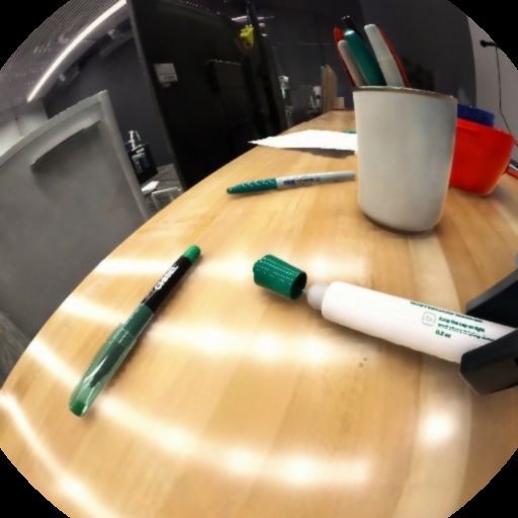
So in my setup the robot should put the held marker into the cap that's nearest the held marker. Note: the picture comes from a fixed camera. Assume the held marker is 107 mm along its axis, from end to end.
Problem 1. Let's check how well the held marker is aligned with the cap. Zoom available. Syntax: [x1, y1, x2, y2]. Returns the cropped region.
[250, 240, 380, 370]
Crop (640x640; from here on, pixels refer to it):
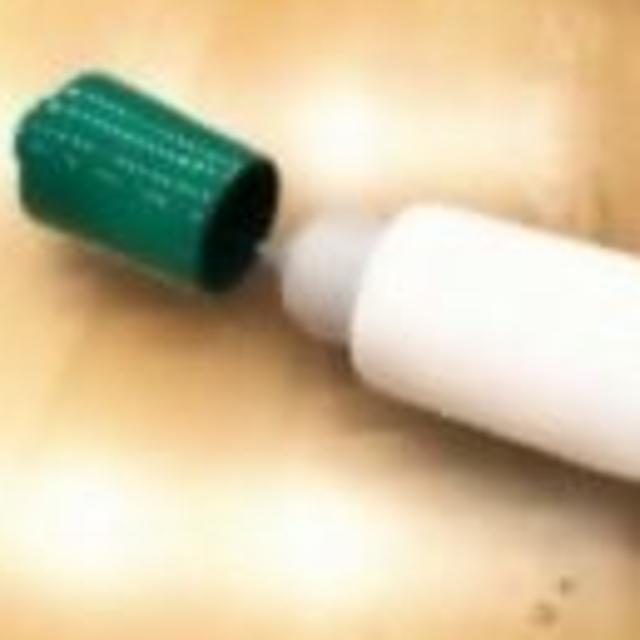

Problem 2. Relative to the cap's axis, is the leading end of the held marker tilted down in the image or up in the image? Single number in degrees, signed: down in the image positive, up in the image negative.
6

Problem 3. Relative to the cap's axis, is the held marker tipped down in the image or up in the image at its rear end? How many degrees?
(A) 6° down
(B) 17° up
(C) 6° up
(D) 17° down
C

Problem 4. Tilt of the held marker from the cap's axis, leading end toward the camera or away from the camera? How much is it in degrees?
7° away

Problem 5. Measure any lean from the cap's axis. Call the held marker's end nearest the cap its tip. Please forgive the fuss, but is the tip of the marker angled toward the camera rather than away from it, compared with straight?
No

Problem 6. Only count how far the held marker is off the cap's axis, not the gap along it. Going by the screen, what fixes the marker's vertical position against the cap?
Bring it higher

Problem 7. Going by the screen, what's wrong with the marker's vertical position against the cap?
It's low
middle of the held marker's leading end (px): x=258, y=248
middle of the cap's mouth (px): x=240, y=228
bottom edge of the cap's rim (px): x=210, y=291
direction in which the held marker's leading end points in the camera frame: [-0.70, -0.19, 0.69]
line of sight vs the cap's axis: 65°
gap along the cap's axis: 0.002 m
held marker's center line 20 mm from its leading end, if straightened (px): x=438, y=332
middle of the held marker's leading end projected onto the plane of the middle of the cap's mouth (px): x=241, y=240
